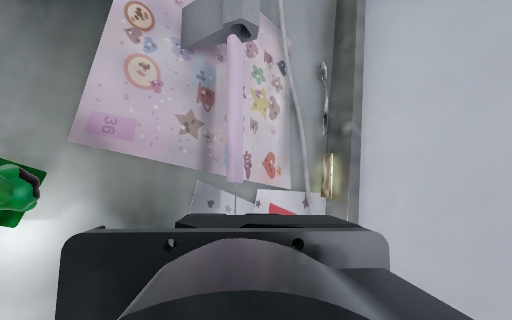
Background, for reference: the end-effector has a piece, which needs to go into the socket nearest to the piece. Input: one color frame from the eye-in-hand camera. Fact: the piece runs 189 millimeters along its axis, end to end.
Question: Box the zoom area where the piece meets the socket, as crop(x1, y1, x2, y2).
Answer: crop(200, 0, 300, 100)
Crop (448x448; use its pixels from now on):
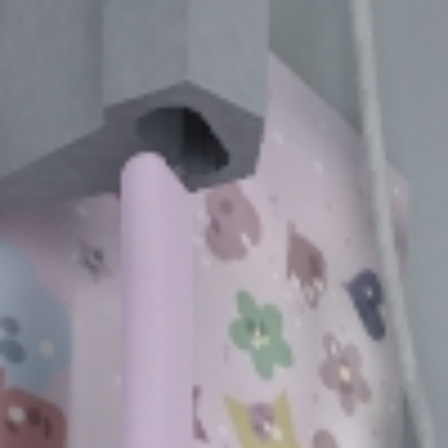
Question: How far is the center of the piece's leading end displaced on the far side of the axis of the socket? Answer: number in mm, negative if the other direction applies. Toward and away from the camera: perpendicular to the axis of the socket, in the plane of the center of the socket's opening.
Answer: -2.6
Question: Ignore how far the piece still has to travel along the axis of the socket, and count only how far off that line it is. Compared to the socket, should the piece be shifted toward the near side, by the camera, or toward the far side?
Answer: Toward the far side, 2.6 mm.
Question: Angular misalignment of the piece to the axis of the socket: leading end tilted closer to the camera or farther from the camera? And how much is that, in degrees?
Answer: Farther, 1.8 deg
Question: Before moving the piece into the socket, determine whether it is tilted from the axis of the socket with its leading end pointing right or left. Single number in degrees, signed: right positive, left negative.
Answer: -0.2
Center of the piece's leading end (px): x=158, y=174
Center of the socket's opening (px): x=183, y=143
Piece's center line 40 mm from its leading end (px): x=155, y=400
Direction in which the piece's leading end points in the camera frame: [0.00, -0.99, 0.14]
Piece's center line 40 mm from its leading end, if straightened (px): x=154, y=404
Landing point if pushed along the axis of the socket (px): x=158, y=131
